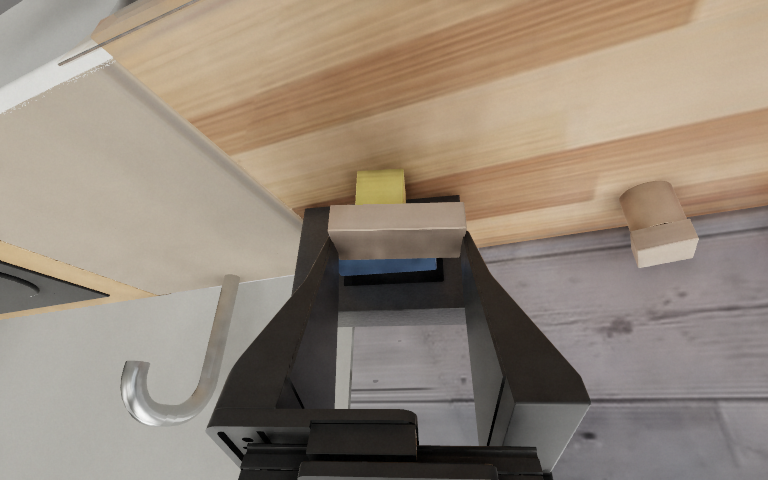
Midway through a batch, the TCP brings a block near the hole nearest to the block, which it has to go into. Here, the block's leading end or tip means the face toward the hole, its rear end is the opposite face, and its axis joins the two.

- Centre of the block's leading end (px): [398, 247]
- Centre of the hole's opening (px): [392, 272]
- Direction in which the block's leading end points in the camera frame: [0.07, 0.49, 0.87]
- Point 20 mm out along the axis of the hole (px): [386, 258]
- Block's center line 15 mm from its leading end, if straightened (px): [393, 232]
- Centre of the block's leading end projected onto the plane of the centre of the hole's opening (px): [409, 275]
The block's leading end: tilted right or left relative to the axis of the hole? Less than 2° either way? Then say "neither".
Left
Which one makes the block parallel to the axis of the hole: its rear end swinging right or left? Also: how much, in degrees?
7.4° left
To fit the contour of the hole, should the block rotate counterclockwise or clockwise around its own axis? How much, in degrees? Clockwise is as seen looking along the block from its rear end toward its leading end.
1.1° clockwise
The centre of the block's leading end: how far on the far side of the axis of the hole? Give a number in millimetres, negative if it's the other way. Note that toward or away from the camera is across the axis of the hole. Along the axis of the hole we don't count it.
-6.2
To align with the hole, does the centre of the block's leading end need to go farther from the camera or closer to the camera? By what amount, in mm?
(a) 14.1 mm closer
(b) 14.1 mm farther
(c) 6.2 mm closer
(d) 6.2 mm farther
d
